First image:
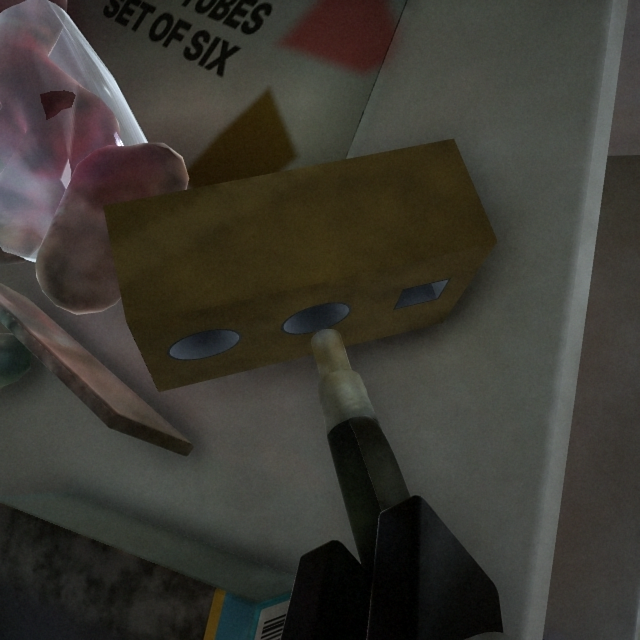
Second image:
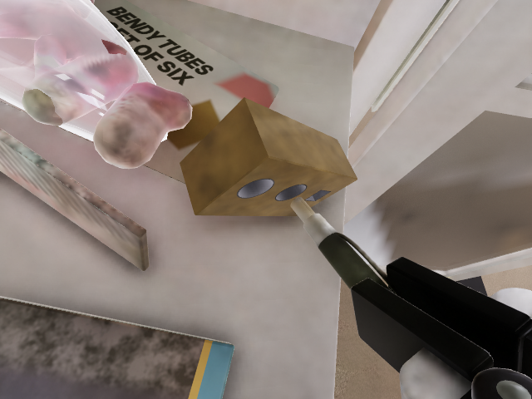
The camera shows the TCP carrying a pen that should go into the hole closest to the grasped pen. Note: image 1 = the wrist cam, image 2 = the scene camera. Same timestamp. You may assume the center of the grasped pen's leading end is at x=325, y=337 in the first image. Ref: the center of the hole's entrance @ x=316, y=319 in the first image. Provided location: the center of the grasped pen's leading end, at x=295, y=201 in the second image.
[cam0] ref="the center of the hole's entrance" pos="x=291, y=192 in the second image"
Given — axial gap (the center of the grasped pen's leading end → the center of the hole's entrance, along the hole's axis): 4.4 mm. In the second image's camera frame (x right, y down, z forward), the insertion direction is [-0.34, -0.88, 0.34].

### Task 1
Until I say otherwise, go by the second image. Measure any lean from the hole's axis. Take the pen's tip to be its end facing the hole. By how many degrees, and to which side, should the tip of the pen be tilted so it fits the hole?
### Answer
14.9° to the right

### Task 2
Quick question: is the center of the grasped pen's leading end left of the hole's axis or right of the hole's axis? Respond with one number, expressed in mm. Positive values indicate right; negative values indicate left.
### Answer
0.4

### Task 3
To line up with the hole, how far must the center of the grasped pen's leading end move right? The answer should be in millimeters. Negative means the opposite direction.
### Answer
-0.4

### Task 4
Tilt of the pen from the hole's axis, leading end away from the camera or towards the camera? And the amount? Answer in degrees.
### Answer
Away, 12.8°

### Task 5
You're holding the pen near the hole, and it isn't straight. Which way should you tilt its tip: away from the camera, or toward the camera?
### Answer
toward

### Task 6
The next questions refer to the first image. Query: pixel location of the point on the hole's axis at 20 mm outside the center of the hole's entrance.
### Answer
x=345, y=412

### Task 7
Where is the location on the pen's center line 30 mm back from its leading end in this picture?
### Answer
x=367, y=469

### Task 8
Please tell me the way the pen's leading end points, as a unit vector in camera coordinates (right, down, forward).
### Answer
[-0.23, -0.73, 0.64]

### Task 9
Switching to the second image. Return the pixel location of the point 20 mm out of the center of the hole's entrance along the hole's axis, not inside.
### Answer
x=309, y=235

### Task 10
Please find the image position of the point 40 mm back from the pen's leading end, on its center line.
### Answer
x=360, y=278

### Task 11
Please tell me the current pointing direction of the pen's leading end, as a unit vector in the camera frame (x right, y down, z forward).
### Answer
[-0.51, -0.67, 0.54]

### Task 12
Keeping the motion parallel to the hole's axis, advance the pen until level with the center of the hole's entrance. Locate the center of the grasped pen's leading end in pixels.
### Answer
x=292, y=192

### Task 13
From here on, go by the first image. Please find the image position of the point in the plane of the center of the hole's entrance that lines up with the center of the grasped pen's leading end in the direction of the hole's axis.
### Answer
x=319, y=318
